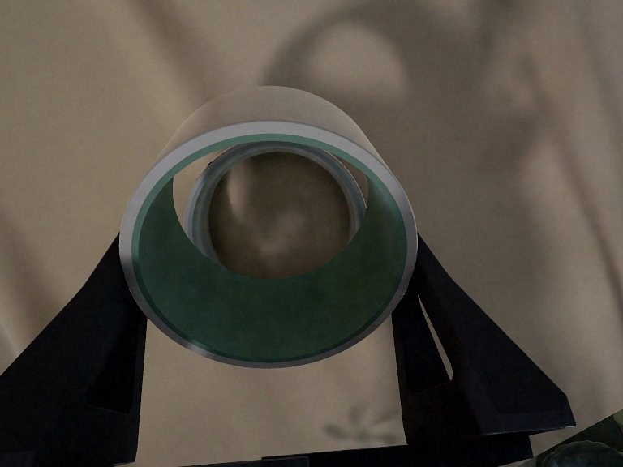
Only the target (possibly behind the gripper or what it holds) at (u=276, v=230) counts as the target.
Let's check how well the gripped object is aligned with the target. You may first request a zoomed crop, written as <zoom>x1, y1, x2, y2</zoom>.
<zoom>110, 0, 490, 380</zoom>
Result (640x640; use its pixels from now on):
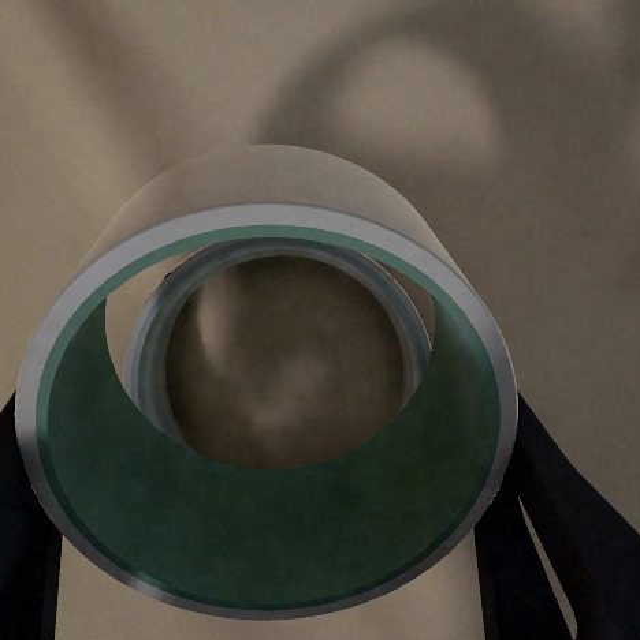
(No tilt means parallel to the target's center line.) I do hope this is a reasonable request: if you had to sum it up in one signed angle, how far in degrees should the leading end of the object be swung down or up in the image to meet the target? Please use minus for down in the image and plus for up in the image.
-23°
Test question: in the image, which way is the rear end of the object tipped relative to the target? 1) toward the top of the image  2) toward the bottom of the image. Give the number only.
2
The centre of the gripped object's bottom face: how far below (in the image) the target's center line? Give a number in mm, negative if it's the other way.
-14.4
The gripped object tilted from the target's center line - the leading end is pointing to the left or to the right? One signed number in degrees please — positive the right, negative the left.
-4
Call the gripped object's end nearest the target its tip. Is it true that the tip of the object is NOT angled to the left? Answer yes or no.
no
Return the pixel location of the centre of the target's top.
(280, 388)
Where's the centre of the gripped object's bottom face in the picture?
(274, 337)
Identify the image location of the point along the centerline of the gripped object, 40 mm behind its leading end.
(275, 431)
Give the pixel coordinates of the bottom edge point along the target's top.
(281, 540)
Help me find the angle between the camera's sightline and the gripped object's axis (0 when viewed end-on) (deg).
25 degrees
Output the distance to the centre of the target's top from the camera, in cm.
18.2 cm
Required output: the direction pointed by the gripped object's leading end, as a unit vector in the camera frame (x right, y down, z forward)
[-0.09, -0.50, 0.86]
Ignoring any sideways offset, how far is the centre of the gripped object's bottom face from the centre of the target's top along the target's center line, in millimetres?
Unclear when looking along the axis: about 9 to 28 mm. A look from the side would settle it.
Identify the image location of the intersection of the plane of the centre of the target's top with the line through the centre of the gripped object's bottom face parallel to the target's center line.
(279, 334)
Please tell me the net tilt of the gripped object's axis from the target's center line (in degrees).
23 degrees
